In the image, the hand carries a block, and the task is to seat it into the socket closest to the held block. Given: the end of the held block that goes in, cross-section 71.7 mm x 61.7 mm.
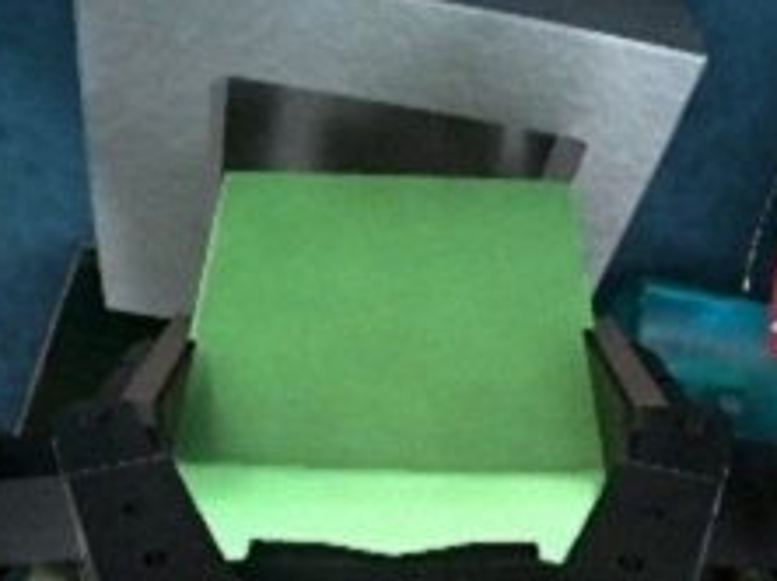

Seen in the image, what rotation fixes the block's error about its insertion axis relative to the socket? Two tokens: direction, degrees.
clockwise 9
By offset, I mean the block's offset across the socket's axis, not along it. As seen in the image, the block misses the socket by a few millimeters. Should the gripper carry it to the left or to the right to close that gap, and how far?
To the left, 4.7 mm
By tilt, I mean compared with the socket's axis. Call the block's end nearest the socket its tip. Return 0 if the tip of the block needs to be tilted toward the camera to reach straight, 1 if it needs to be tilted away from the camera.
1
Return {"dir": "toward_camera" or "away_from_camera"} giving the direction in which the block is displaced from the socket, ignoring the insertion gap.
{"dir": "away_from_camera"}
